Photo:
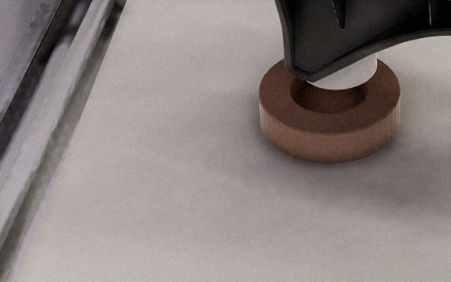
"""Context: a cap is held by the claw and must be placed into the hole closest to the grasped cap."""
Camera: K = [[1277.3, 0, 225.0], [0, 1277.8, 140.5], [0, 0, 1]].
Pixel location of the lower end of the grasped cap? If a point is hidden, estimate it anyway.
[338, 66]

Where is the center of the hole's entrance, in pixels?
[329, 88]

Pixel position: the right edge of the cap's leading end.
[377, 64]

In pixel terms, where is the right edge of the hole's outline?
[368, 87]

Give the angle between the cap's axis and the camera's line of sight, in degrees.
54°

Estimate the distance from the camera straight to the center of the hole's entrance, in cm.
50.8 cm

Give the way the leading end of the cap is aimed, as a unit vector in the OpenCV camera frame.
[0.11, 0.77, 0.63]

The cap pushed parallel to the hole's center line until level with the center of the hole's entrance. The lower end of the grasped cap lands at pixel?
[338, 84]

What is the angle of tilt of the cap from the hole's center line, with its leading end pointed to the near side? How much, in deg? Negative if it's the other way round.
1

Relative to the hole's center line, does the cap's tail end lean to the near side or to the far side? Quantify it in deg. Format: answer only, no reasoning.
far side, 1°

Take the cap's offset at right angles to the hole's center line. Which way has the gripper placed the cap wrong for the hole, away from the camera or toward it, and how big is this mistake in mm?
Away from the camera, 2.5 mm.

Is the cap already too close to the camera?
No

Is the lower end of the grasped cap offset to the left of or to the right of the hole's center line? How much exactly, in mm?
right, 3.9 mm

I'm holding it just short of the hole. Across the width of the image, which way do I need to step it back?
To the left.
